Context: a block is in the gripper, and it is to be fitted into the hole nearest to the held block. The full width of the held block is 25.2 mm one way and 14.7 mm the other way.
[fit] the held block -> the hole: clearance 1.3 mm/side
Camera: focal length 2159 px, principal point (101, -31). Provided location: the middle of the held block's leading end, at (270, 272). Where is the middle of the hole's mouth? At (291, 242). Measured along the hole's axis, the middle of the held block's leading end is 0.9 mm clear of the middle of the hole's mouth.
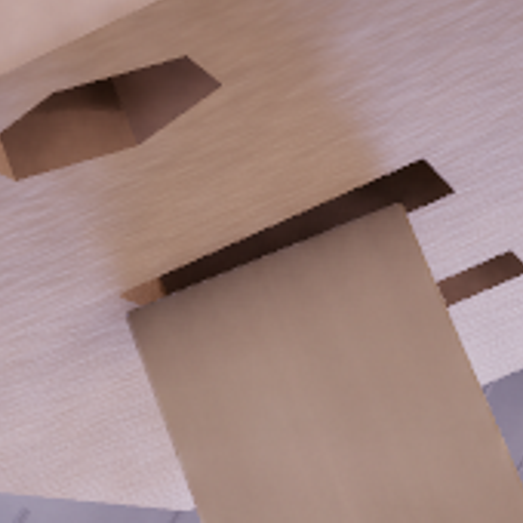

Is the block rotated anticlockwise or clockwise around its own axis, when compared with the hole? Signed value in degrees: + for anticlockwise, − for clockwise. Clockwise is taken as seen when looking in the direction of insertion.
-8

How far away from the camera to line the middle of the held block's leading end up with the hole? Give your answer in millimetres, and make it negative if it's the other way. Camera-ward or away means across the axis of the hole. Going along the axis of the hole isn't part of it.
-4.1

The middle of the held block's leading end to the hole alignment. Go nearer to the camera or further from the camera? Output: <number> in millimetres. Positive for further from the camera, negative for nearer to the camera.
-4.1
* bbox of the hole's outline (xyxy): [116, 157, 456, 318]
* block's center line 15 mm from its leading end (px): (335, 435)
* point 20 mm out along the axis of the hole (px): (383, 464)
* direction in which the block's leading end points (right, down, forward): [-0.34, -0.87, 0.36]
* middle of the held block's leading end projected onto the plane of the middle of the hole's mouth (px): (266, 263)
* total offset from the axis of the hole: 4.9 mm
